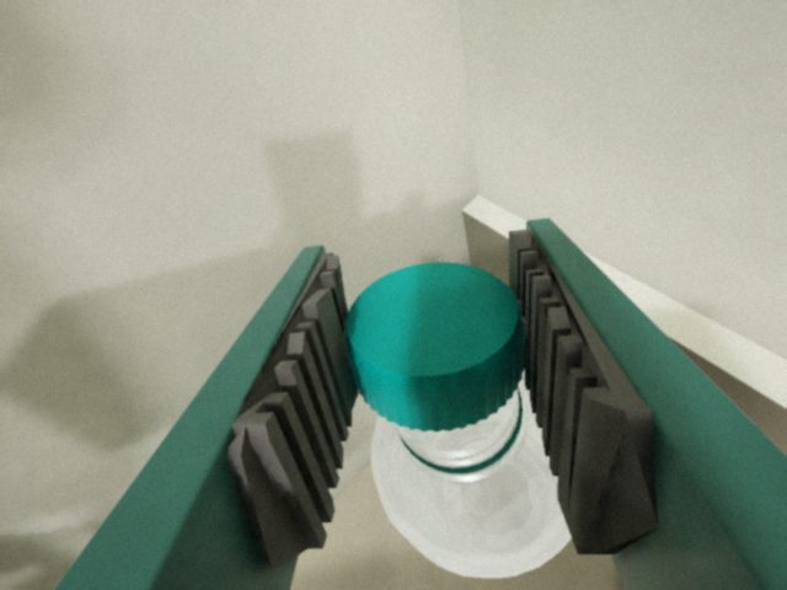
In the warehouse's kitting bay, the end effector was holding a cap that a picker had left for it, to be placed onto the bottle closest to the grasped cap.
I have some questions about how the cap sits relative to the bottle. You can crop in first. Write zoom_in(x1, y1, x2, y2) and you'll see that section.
zoom_in(240, 190, 530, 480)
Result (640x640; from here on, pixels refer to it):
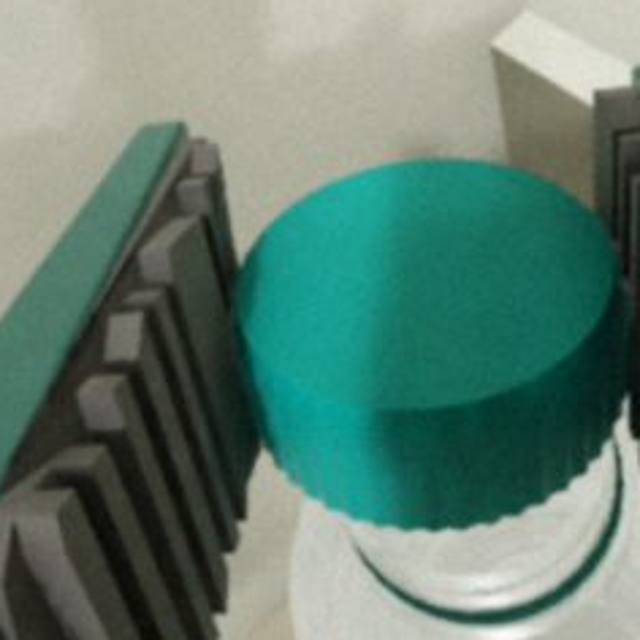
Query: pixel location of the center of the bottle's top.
(459, 437)
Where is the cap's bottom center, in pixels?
(433, 368)
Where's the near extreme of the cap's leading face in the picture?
(514, 518)
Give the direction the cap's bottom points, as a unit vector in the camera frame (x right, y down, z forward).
[0.16, 0.78, 0.61]
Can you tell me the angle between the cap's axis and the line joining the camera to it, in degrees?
43
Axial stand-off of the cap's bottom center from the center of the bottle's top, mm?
10.9 mm
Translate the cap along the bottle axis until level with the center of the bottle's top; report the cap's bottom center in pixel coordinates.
(451, 410)
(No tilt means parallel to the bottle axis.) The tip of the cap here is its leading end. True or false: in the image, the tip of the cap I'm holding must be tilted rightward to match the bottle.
True
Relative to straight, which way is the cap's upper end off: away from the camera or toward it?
Its upper end is off away from the camera.
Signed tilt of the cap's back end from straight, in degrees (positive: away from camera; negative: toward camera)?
+18°
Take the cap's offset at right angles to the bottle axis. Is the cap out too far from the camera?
Yes
